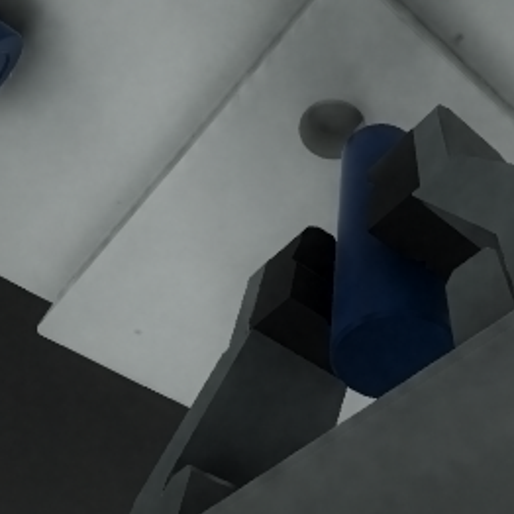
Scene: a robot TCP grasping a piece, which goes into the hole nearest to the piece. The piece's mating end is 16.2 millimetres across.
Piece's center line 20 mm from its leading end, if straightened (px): (384, 215)

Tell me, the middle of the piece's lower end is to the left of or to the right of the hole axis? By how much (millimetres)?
10.8 mm right

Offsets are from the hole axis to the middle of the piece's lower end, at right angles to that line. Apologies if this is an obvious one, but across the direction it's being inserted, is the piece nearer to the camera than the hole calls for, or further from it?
nearer

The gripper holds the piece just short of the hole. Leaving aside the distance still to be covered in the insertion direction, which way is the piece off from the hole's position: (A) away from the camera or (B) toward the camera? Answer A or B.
B
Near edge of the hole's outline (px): (332, 99)
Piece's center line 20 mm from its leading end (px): (384, 215)
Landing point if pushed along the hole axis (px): (377, 114)
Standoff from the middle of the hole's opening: 20.9 mm
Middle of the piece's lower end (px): (380, 157)
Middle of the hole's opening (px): (333, 130)
